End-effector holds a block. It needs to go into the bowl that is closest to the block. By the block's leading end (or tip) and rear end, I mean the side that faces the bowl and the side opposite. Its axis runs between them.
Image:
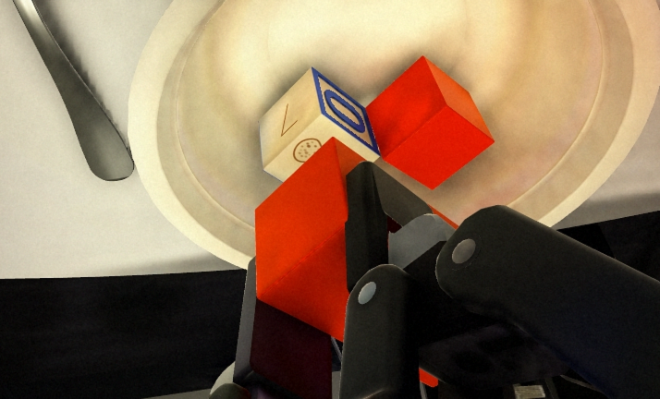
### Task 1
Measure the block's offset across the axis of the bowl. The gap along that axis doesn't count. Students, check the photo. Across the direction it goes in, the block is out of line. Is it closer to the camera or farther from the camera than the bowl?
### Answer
Closer

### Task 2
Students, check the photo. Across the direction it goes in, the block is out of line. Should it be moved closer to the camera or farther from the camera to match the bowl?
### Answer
Farther

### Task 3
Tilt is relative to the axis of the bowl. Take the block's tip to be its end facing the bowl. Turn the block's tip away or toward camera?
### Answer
toward

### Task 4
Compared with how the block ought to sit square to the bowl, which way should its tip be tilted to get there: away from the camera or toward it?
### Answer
Toward it

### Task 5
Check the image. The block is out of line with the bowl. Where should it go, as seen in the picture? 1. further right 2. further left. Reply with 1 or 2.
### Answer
1

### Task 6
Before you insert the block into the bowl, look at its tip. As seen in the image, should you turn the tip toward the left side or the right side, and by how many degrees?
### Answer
The right side, 2 degrees
